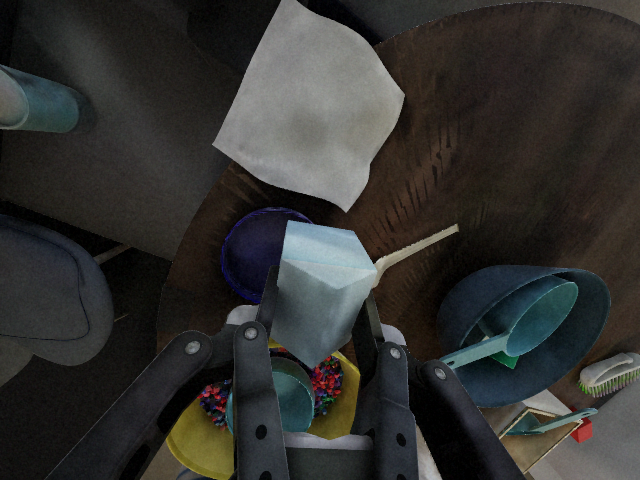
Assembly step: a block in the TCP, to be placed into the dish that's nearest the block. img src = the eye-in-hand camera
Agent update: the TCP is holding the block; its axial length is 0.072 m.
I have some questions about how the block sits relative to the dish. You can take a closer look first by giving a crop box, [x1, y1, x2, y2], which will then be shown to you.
[180, 90, 440, 350]
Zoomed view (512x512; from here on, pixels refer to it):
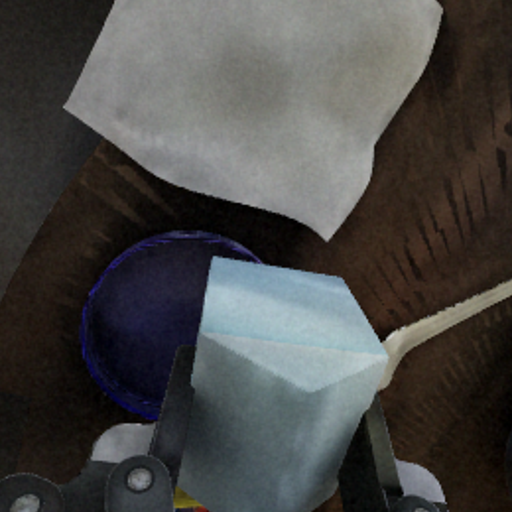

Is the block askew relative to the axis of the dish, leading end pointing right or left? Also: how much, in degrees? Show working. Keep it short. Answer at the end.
Leading end at (264, 326)
50 mm back along its center line: (278, 416)
If it were straight, that would be at (290, 403)
The difference has a component of 13.2 px left
At about 3.62 px/mm, that's 13.2 / 3.62 = 3.6 mm
Its tail end leans asin(3.6 / 50) = 4° that way, so its leading end points right
Answer: Right, 4°

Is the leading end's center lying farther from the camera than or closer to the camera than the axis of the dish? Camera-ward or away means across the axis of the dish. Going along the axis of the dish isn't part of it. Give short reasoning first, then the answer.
Leading end at (264, 326), dish at (188, 337)
Gap along the axis ≈ 29.9 mm
Pushed straight in, it lands at (254, 298)
Its miss has a component of 29.6 px closer to the camera
Scale that way ≈ 2.06 px/mm
Offset = 29.6 / 2.06 = 14.4 mm
Answer: Closer

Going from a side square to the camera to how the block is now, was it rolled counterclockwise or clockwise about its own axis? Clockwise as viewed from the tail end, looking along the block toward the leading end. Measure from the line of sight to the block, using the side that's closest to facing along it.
Clockwise

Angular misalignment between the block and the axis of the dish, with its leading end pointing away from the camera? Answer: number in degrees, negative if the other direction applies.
-4

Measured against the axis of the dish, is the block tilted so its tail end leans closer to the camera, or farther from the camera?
Farther
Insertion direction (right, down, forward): [-0.17, -0.35, 0.92]
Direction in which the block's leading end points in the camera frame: [-0.10, -0.43, 0.90]
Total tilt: 6°
